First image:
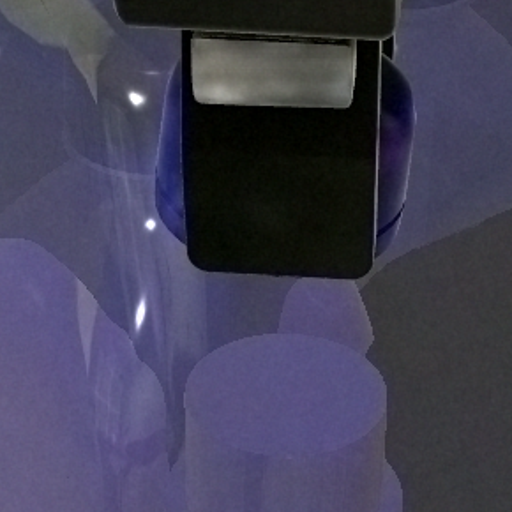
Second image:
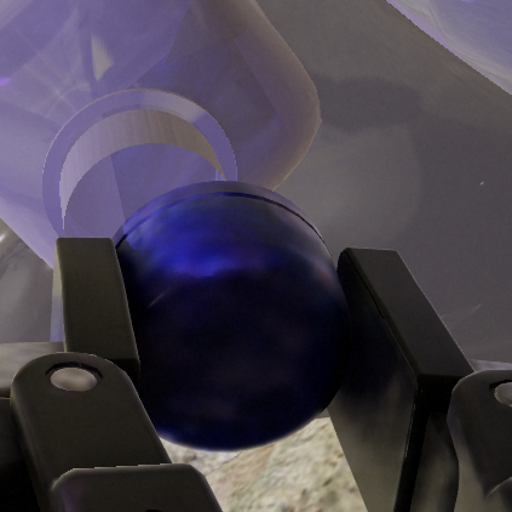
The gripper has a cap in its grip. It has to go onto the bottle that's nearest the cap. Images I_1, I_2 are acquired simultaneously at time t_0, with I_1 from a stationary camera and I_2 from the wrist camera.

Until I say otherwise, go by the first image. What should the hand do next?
Tilt the cap's back end 5° left, pivoting on its leading end. Shift the cap 2 mm right and 6 mm to the near side. Then slide it straight on.
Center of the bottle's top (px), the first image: (286, 392)
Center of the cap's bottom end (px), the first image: (277, 205)
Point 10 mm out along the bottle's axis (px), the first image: (288, 328)
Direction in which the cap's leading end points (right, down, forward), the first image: [-0.13, 0.82, 0.56]
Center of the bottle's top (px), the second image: (150, 225)
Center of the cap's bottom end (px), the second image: (212, 284)
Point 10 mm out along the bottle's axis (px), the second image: (157, 252)
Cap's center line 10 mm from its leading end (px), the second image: (222, 324)
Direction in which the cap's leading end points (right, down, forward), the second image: [0.03, -0.52, 0.85]
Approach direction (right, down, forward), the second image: [0.01, -0.44, 0.90]
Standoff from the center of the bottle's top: 25 mm
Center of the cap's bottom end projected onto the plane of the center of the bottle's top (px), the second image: (187, 212)
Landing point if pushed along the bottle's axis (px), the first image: (272, 365)
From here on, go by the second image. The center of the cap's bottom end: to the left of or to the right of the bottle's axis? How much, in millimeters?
6 mm right
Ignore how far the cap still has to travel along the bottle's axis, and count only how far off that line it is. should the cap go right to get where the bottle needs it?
no
